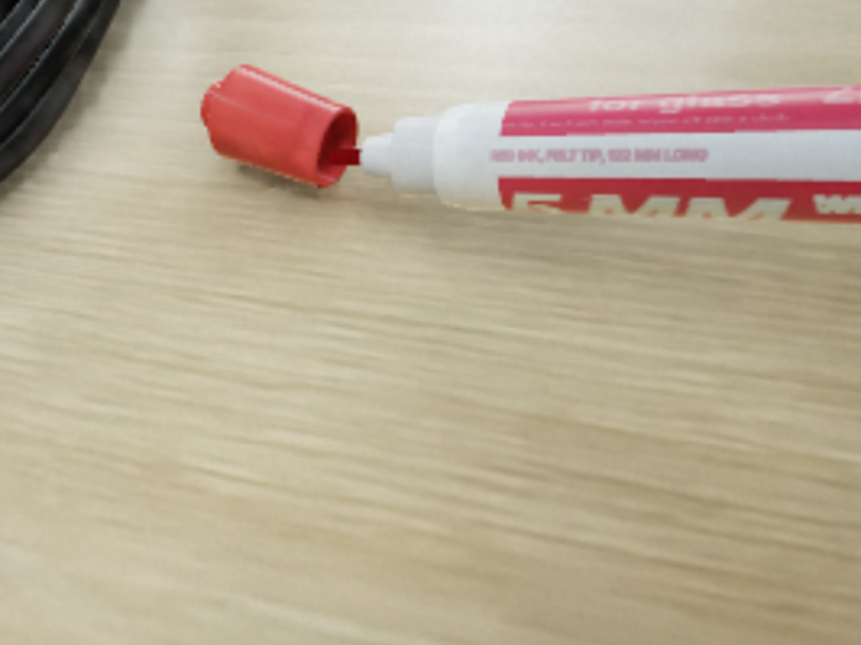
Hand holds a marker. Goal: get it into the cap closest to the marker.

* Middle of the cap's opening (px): (337, 148)
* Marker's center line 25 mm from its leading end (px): (474, 156)
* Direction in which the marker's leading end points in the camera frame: [-0.87, -0.09, 0.49]
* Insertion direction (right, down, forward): [-0.82, -0.39, 0.43]
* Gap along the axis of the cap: 4 mm
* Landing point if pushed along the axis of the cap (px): (314, 150)
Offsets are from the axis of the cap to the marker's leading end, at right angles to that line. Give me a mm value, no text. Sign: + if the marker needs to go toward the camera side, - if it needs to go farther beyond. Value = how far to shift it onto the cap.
-8
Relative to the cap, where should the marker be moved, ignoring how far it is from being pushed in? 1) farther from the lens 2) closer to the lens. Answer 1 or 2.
1
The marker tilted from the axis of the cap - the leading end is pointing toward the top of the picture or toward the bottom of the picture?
Down
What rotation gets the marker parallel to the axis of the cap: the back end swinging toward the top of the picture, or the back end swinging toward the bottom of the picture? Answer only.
Down
